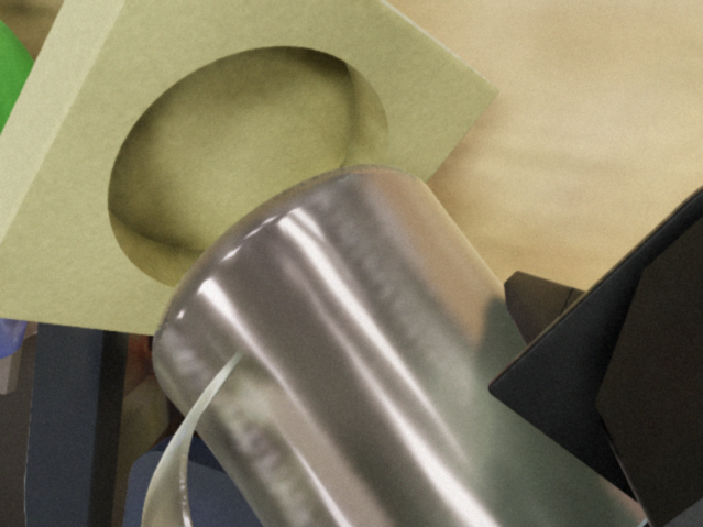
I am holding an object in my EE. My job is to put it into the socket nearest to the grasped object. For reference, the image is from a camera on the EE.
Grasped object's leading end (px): (288, 272)
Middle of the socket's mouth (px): (261, 186)
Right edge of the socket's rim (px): (386, 112)
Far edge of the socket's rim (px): (308, 266)
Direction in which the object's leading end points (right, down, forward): [-0.59, -0.71, 0.39]
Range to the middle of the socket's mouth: 17.7 cm
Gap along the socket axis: 31.2 mm
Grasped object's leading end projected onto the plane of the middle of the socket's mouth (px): (243, 196)
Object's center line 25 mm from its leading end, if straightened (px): (333, 348)
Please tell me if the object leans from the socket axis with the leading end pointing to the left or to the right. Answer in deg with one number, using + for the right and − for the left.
-6
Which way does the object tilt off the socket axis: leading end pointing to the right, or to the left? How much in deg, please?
Left, 6 degrees
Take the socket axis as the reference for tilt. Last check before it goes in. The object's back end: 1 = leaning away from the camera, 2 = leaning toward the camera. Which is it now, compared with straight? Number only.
1
